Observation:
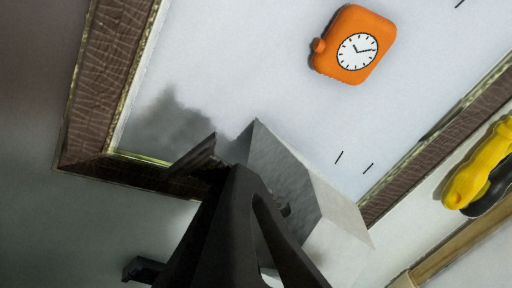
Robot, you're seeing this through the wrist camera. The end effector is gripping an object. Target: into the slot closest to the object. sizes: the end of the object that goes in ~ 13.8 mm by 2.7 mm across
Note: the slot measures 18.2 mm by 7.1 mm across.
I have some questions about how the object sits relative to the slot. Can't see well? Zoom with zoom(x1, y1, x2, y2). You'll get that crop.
zoom(170, 138, 320, 288)
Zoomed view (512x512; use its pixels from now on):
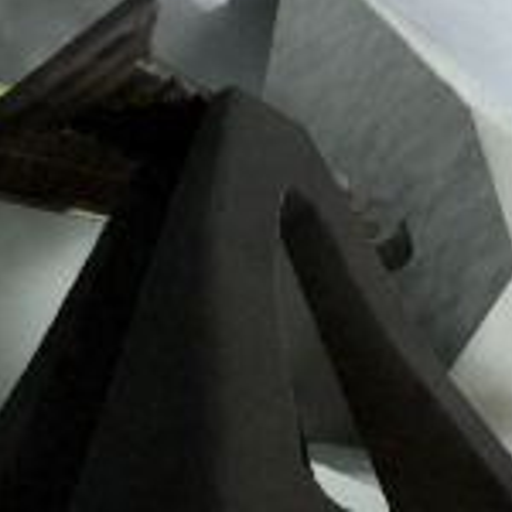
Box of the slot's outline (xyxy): [309, 217, 415, 321]
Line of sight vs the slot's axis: 47°
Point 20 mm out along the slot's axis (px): (263, 213)
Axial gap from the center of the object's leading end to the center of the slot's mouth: 2.9 mm
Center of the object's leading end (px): (362, 234)

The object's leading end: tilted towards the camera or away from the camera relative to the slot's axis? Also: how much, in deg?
Away, 1°

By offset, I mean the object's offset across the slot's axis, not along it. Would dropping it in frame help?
Yes

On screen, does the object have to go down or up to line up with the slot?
Down
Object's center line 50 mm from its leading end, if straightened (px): (87, 70)
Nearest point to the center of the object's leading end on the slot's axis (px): (347, 261)

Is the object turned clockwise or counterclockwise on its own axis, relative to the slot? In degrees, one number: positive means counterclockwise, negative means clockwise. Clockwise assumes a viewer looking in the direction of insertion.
-4
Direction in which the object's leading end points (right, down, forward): [0.67, 0.46, 0.58]
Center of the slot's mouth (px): (361, 269)
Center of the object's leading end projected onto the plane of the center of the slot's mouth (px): (375, 242)

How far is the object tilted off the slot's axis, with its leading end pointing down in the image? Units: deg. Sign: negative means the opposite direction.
-1

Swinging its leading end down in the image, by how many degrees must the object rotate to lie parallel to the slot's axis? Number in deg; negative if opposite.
+1
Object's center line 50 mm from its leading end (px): (86, 80)
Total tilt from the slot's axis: 2°
